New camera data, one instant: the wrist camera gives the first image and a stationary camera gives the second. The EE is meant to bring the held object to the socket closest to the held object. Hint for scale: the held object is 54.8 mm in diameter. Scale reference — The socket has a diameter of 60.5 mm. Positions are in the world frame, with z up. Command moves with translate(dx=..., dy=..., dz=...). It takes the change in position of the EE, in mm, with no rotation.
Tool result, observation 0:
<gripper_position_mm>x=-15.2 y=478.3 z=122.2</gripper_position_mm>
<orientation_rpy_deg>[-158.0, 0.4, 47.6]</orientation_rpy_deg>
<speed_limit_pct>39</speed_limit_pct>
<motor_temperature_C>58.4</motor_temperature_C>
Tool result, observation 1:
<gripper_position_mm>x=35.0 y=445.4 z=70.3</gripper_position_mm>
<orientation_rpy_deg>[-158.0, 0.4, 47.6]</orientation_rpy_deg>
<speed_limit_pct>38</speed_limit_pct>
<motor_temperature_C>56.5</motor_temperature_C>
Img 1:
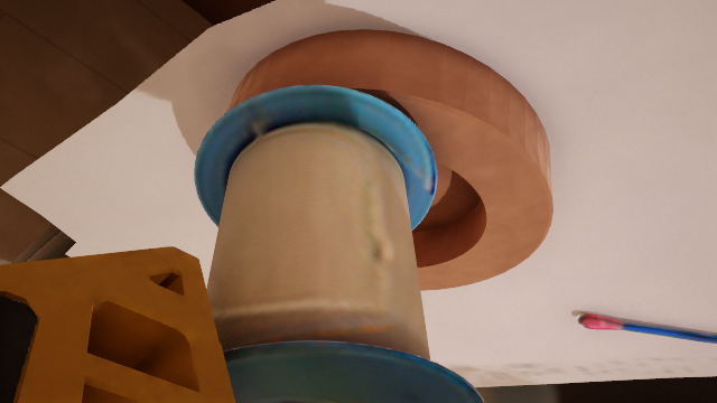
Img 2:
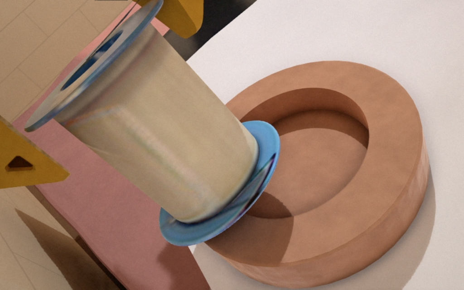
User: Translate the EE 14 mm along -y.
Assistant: translate(dx=0.0, dy=-14.0, dz=0.0)

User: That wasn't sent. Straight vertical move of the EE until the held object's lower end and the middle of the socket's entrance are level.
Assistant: translate(dx=0.0, dy=0.0, dz=-10.0)
